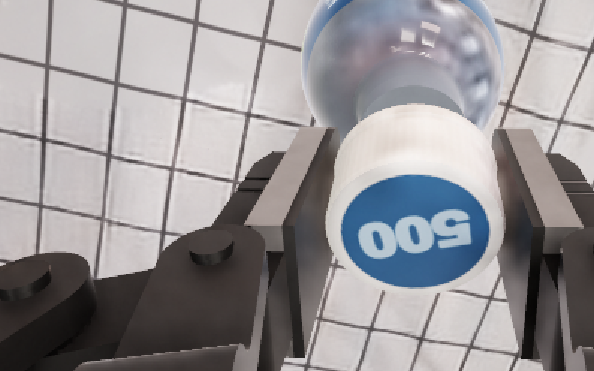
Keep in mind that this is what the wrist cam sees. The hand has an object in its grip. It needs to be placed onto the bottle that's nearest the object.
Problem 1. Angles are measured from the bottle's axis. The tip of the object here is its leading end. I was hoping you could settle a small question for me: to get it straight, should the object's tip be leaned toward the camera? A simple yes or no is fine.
No

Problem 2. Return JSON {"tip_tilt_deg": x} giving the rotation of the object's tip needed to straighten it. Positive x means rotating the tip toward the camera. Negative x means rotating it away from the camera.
{"tip_tilt_deg": -7}

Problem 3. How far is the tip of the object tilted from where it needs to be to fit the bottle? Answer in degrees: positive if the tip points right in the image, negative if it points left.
+5°

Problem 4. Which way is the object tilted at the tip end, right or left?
Right
